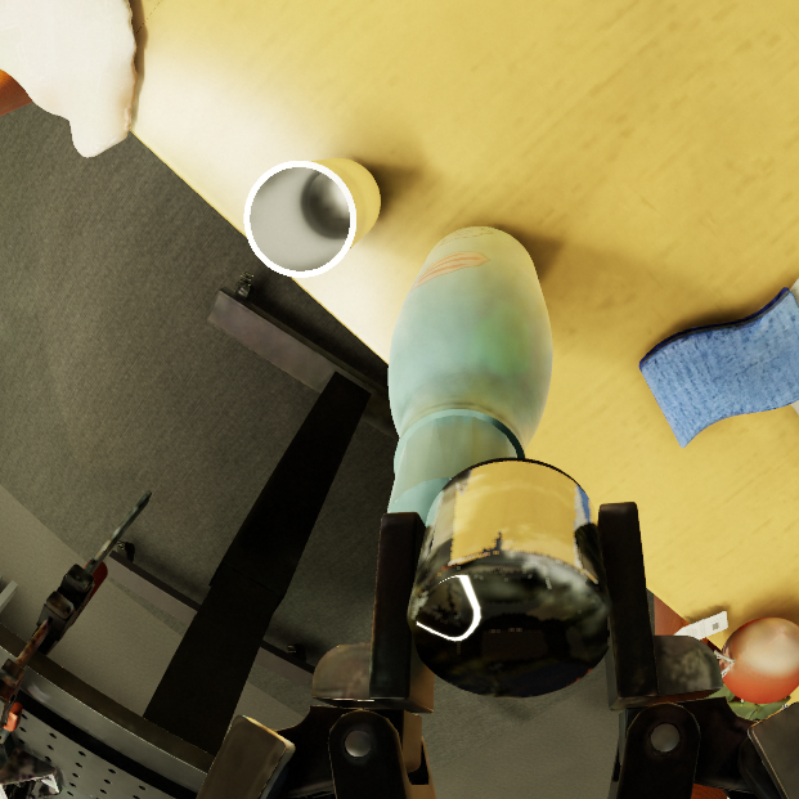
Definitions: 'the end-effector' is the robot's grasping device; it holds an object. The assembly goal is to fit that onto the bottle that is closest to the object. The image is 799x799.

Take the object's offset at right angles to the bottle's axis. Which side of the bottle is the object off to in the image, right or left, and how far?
Right, 12.9 mm
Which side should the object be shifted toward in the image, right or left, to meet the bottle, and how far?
Left, 12.9 mm
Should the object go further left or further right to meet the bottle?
left
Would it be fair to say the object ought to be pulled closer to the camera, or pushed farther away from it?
pushed
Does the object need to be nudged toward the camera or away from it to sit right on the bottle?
Away from it
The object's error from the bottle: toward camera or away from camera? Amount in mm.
Toward camera, 5.0 mm.
